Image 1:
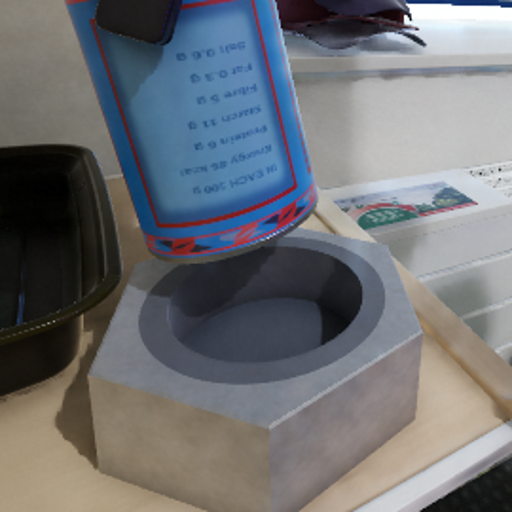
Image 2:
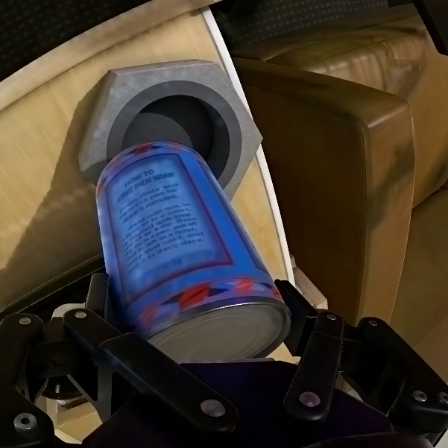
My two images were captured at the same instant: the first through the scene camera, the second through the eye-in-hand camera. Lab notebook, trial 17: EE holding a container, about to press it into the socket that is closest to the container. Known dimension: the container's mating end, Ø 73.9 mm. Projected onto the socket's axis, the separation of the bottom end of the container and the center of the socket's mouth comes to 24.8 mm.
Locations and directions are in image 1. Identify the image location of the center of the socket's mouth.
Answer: (269, 294)
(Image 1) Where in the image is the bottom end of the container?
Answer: (236, 217)
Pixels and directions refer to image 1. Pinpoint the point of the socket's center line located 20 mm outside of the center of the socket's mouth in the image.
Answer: (269, 253)
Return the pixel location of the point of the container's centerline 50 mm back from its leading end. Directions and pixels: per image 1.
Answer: (208, 111)
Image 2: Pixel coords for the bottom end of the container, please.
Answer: (154, 190)
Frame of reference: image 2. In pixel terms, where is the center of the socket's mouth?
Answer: (177, 151)
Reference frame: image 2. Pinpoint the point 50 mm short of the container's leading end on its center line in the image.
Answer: (174, 247)
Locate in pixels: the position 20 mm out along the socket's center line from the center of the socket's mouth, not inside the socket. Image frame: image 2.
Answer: (187, 161)
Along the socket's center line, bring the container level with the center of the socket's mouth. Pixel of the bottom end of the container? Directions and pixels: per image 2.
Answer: (145, 176)
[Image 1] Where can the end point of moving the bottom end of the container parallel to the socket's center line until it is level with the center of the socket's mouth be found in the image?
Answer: (238, 265)
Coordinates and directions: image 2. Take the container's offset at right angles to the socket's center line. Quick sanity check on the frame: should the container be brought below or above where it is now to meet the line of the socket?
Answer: Above
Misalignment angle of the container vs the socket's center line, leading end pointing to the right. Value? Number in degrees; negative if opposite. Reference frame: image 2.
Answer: 1
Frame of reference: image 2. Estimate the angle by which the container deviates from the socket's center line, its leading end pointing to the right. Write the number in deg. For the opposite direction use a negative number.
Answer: 1
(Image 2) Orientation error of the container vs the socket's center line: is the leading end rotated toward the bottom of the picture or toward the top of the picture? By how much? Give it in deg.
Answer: up, 13 degrees
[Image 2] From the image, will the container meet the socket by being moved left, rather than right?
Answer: No
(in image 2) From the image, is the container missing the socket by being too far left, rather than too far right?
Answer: Yes
